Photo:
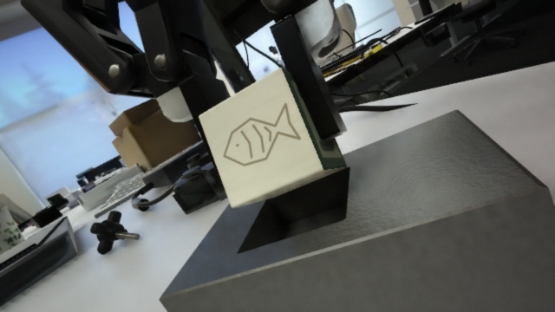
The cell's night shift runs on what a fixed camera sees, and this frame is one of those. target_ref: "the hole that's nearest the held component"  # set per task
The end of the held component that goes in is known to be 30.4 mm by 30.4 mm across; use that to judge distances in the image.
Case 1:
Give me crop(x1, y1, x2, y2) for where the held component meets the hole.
crop(160, 22, 450, 312)
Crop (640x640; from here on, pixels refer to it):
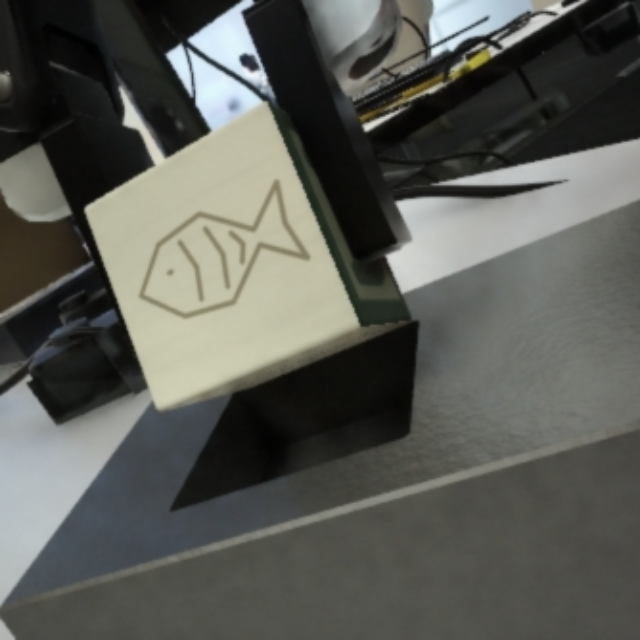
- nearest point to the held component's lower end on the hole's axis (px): (284, 369)

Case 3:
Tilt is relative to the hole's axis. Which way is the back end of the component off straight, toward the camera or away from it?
Away from the camera, by 22°.

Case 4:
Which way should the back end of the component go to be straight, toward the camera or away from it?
Toward the camera, by 22°.

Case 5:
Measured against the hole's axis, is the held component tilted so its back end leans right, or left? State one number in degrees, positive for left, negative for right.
-7

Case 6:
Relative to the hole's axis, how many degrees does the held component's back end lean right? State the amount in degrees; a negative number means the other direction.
7
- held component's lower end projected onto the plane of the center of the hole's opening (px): (316, 401)
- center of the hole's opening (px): (304, 407)
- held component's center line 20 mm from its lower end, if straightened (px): (229, 242)
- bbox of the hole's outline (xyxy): [167, 318, 419, 513]
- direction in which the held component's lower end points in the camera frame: [0.36, 0.92, -0.16]

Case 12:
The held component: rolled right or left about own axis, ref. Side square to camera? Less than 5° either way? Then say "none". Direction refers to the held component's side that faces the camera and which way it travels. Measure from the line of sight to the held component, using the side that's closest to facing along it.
left
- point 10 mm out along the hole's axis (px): (272, 349)
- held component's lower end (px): (295, 363)
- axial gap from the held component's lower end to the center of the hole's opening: 6.5 mm
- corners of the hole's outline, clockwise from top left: (235, 388), (419, 318), (410, 435), (167, 513)
